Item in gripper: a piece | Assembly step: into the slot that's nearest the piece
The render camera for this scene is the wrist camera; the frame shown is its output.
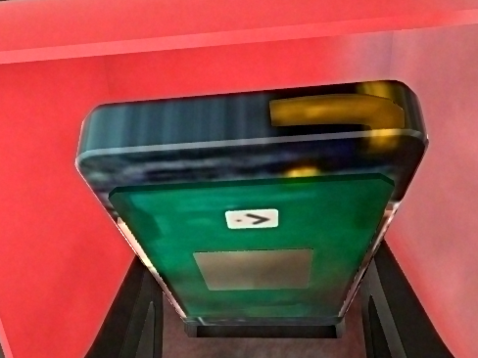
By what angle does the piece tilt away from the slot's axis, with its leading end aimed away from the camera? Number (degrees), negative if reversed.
4

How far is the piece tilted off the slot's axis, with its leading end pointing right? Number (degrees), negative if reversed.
0
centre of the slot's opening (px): [262, 315]
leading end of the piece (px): [260, 311]
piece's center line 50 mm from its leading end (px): [255, 261]
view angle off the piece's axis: 16°
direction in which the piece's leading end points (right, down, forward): [0.16, 0.43, 0.89]
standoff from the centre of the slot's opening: 6.0 mm
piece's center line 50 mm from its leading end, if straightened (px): [253, 250]
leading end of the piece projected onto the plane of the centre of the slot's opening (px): [261, 316]
